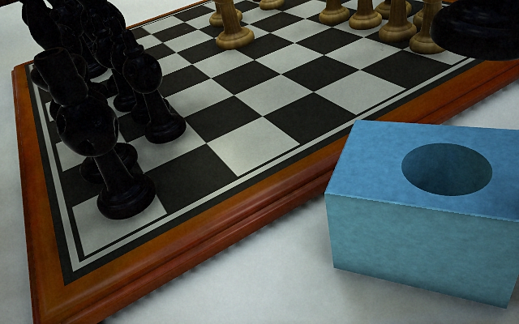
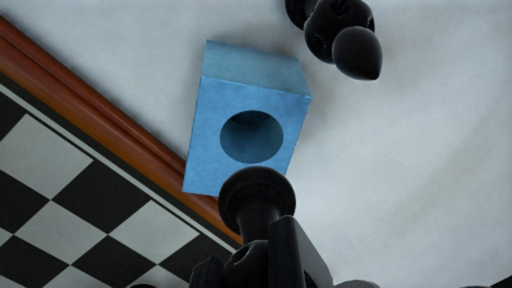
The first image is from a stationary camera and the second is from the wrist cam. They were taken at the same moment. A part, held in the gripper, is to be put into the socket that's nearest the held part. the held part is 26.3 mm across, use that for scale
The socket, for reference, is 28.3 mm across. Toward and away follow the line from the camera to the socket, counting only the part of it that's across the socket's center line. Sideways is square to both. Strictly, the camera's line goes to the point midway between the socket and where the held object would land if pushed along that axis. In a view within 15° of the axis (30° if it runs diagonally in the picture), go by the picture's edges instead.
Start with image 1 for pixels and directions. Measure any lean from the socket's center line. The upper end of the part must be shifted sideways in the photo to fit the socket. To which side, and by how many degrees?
Left, 11°

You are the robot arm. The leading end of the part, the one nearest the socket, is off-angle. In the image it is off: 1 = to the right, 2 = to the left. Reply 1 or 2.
2
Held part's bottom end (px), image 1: [478, 41]
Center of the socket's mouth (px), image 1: [445, 167]
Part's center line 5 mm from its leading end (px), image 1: [485, 23]
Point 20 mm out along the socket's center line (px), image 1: [451, 118]
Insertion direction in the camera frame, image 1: [0.19, 0.78, 0.60]
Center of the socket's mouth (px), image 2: [251, 138]
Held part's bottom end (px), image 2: [256, 198]
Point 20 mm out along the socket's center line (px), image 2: [253, 165]
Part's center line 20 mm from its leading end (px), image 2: [259, 233]
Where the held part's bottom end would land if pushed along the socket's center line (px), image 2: [251, 129]
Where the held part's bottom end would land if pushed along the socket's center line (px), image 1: [459, 167]

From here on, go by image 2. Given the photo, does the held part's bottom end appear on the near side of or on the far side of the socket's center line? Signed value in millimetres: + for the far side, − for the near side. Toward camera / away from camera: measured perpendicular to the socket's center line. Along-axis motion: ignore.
-4.4
